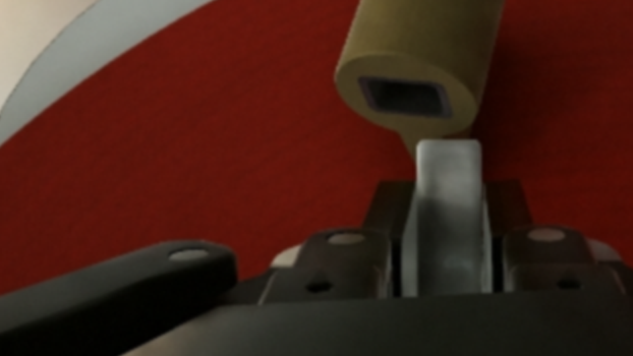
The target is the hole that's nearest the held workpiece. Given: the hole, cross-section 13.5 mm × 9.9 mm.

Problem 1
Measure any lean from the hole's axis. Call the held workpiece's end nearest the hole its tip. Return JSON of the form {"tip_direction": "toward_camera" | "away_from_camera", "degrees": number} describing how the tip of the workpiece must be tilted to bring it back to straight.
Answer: {"tip_direction": "away_from_camera", "degrees": 4.6}

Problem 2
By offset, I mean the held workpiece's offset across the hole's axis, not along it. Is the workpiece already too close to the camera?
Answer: No

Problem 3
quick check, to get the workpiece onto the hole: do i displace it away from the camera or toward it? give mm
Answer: toward the camera, 7.5 mm

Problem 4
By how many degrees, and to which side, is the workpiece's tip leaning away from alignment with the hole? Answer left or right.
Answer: 13.5 degrees, left

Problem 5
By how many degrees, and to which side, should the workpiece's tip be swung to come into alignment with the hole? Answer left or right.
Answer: 13.5 degrees, right

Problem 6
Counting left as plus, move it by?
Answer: 10.1 mm

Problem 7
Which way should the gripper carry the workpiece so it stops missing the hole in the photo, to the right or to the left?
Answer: It should carry it to the left.

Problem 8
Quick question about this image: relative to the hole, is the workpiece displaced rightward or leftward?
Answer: It's displaced rightward.

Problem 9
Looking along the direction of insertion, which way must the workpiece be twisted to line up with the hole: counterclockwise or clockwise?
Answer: counterclockwise

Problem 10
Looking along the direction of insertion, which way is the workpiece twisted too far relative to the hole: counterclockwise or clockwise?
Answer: clockwise

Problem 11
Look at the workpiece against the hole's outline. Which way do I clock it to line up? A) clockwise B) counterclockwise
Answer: B
